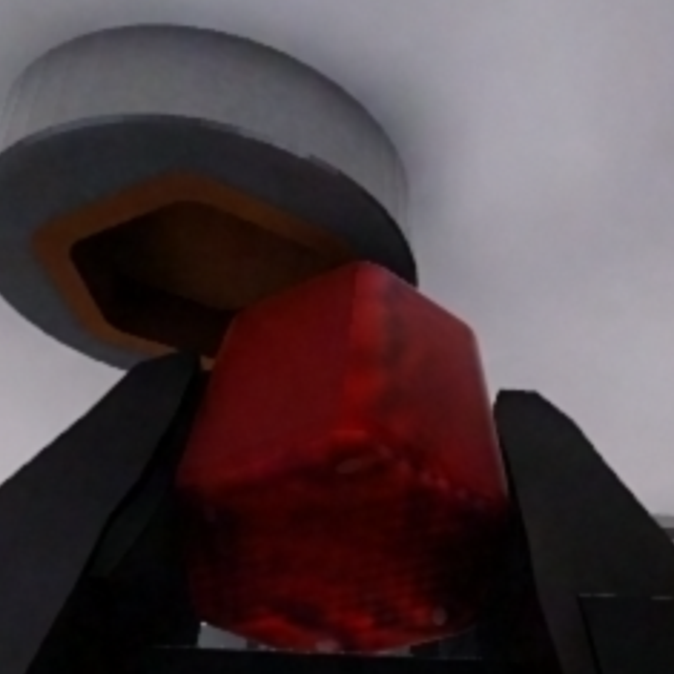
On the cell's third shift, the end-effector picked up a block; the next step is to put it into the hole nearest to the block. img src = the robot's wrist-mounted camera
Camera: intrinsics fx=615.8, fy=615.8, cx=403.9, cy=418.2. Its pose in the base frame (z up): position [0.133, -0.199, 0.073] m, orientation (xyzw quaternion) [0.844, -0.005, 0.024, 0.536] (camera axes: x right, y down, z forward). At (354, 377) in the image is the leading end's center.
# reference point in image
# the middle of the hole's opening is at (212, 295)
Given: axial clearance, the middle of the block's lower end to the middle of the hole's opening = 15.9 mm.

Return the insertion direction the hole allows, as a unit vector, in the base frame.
[0.00, 0.00, -1.00]
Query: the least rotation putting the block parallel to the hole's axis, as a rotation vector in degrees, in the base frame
[27, 2, 0]
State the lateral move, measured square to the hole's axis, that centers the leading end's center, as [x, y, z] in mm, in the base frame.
[-24.6, 2.6, 0.0]
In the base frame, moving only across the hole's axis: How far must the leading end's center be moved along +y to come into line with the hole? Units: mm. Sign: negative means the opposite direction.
2.6
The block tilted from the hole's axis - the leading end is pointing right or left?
right
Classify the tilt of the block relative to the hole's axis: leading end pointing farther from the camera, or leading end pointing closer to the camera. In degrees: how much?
26° farther
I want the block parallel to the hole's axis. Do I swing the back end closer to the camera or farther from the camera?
farther
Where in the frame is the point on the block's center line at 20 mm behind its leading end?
(346, 455)
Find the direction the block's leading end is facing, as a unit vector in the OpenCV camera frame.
[-0.01, -0.62, 0.79]
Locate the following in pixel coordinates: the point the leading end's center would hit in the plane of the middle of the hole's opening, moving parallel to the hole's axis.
(353, 300)
